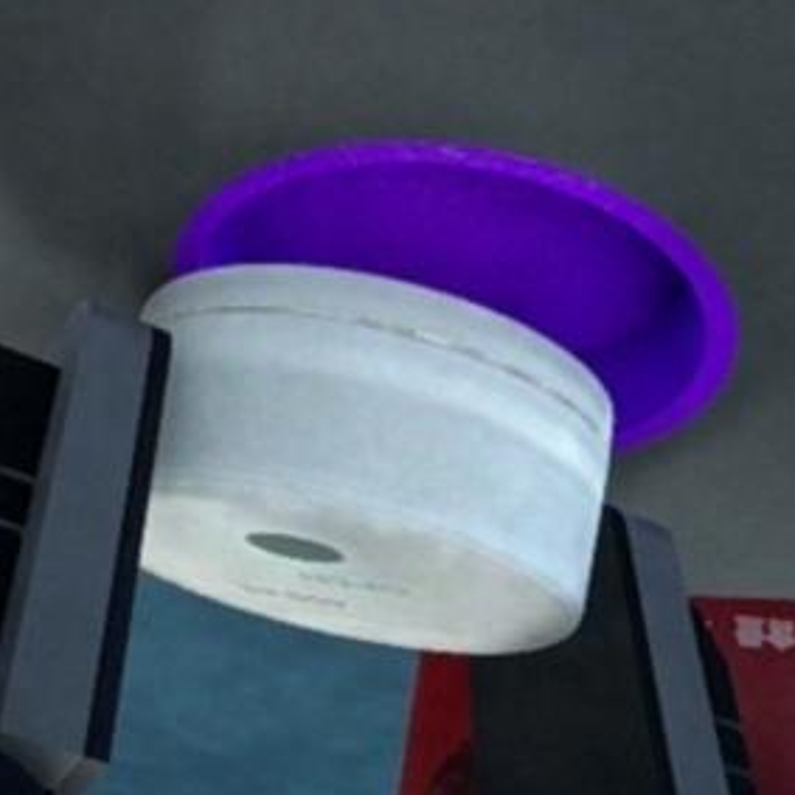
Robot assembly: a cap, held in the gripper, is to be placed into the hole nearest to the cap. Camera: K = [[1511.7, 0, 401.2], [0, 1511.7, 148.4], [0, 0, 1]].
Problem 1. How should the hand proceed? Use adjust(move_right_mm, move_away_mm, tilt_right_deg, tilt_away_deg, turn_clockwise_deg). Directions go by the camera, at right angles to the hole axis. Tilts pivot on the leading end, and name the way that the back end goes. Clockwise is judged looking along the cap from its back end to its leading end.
adjust(5.3, -3.8, 3, -10, 0)
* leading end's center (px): (375, 374)
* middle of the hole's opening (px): (448, 324)
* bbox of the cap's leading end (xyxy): [144, 261, 612, 464]
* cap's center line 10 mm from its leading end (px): (348, 487)
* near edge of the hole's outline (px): (479, 168)
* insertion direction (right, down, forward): [0.15, -0.76, 0.63]
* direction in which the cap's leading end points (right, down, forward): [0.21, -0.85, 0.49]
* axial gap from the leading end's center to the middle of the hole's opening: 3.7 mm
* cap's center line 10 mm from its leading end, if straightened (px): (355, 481)
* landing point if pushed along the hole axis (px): (382, 337)
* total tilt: 10°
